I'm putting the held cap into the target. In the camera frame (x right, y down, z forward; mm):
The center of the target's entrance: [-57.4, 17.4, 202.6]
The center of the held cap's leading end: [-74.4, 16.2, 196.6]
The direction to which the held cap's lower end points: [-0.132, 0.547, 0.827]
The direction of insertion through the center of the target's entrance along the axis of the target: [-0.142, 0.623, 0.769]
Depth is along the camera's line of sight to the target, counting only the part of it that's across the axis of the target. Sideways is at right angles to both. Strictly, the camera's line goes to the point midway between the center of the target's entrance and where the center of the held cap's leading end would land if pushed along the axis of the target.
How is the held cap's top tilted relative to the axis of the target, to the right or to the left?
left

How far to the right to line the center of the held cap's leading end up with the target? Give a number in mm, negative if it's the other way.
17.5

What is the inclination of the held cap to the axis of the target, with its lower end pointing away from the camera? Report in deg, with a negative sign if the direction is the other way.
5
